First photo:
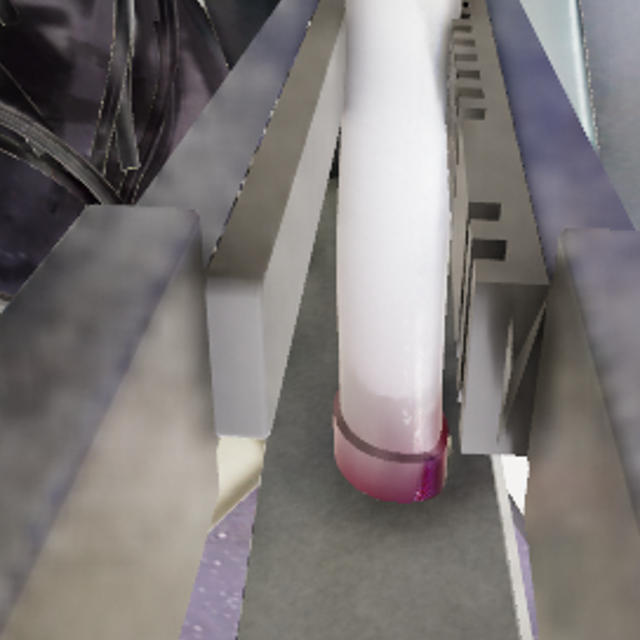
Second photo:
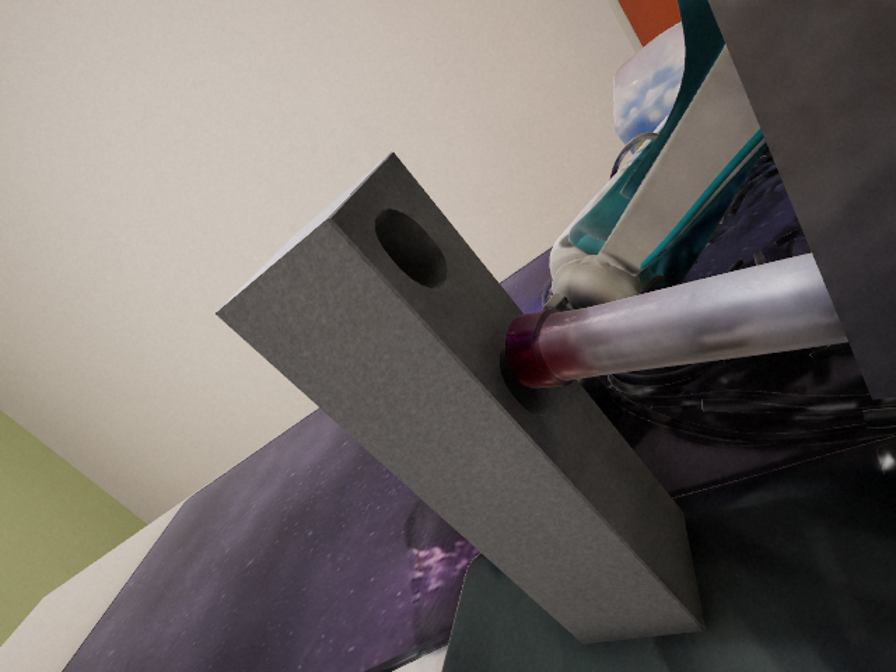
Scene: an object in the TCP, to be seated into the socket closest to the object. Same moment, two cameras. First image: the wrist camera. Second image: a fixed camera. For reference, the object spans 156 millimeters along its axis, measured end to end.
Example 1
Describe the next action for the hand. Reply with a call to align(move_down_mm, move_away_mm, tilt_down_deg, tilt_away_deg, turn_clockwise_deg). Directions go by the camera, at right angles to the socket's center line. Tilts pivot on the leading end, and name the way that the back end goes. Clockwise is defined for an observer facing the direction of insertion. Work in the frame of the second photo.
align(4.5, 2.9, -14, 8, 0)

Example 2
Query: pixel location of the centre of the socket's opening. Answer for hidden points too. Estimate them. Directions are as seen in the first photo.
[395, 447]

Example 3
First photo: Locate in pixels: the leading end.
[389, 458]

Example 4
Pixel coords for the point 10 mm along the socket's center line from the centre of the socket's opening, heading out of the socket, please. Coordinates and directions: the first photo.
[379, 395]

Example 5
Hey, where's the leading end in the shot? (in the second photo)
[528, 352]

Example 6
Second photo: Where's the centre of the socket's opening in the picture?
[525, 379]

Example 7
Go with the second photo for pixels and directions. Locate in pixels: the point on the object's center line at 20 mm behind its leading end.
[632, 334]

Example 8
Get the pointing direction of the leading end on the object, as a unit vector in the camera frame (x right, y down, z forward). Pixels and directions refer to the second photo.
[-0.76, 0.17, 0.63]

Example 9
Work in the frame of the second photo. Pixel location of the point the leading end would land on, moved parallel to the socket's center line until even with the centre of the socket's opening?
[510, 361]

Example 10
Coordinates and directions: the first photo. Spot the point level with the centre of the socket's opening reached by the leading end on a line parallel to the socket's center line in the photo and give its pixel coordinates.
[396, 481]
